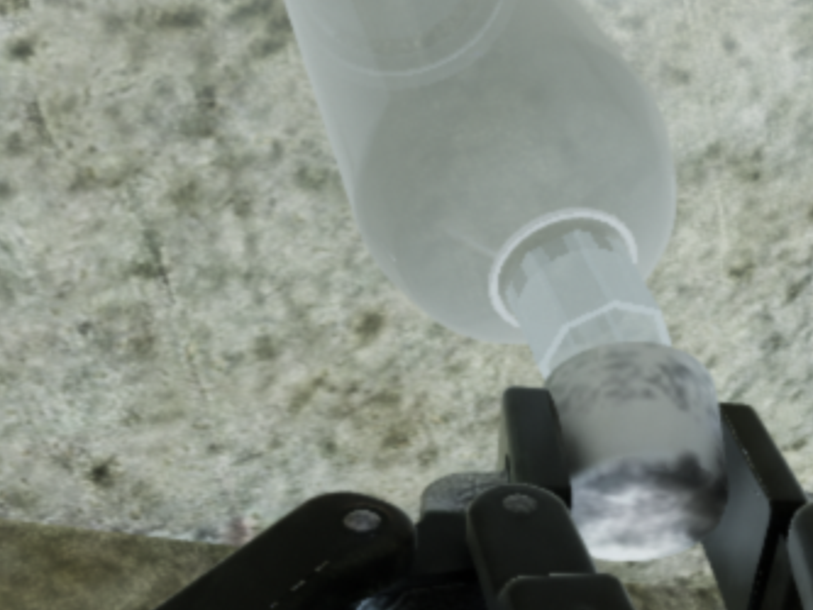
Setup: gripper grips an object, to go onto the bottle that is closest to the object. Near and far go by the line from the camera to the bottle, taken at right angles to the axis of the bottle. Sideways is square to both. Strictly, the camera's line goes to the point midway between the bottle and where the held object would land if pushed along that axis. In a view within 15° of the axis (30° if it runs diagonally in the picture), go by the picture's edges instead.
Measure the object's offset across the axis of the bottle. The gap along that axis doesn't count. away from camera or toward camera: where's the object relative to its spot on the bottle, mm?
away from camera, 2.8 mm
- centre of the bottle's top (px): (606, 355)
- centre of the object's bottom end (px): (627, 401)
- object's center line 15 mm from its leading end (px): (633, 478)
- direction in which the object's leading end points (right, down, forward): [0.07, -0.80, 0.60]
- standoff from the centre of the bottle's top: 8.1 mm
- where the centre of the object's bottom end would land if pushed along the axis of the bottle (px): (610, 366)
